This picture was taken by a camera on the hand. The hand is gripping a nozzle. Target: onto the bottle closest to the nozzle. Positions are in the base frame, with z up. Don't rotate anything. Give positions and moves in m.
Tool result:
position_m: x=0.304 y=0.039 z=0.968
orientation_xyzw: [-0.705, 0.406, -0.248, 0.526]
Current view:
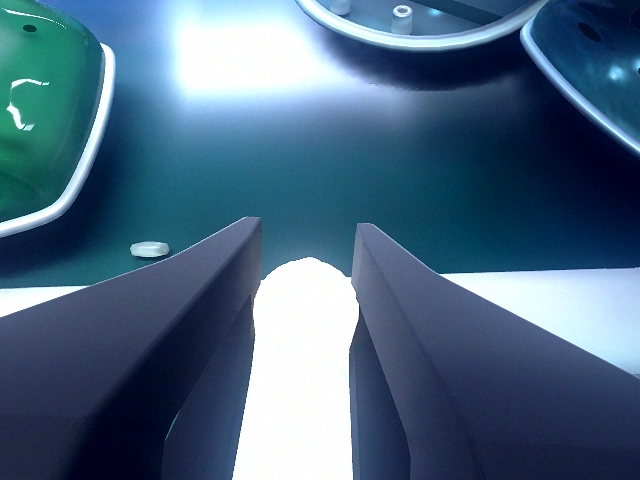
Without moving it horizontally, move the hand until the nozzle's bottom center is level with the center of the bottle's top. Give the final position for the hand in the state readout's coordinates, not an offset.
x=0.304 y=0.039 z=0.949

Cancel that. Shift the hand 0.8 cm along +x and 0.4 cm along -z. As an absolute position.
x=0.312 y=0.039 z=0.964
